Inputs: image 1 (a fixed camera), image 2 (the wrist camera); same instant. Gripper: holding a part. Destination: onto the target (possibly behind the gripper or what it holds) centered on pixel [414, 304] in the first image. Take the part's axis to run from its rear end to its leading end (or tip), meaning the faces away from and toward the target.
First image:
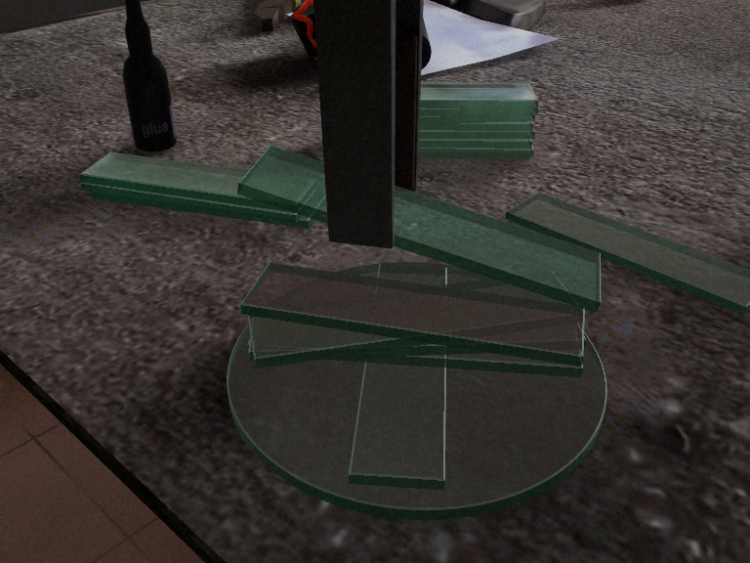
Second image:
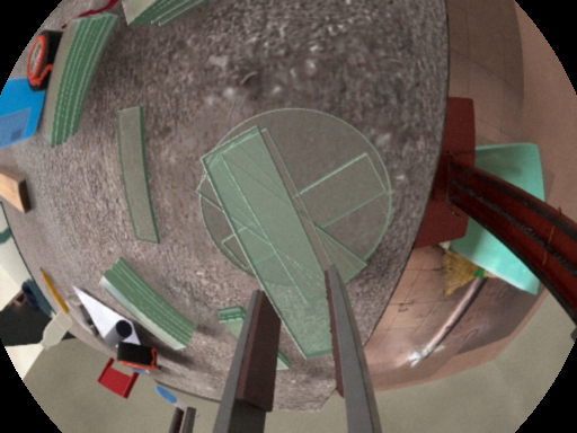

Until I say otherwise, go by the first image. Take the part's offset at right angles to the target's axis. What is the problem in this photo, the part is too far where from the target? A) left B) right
B
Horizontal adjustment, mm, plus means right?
-1.8 mm
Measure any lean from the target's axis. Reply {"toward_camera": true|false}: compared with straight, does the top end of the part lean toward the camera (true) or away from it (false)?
{"toward_camera": true}
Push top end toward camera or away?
away
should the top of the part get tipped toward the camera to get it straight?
no
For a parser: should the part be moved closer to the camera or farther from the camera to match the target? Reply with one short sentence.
It should be moved farther from the camera.
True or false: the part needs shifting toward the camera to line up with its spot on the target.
False
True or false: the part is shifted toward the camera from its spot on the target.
True
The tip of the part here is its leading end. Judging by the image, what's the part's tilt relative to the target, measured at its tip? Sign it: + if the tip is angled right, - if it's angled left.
-13°
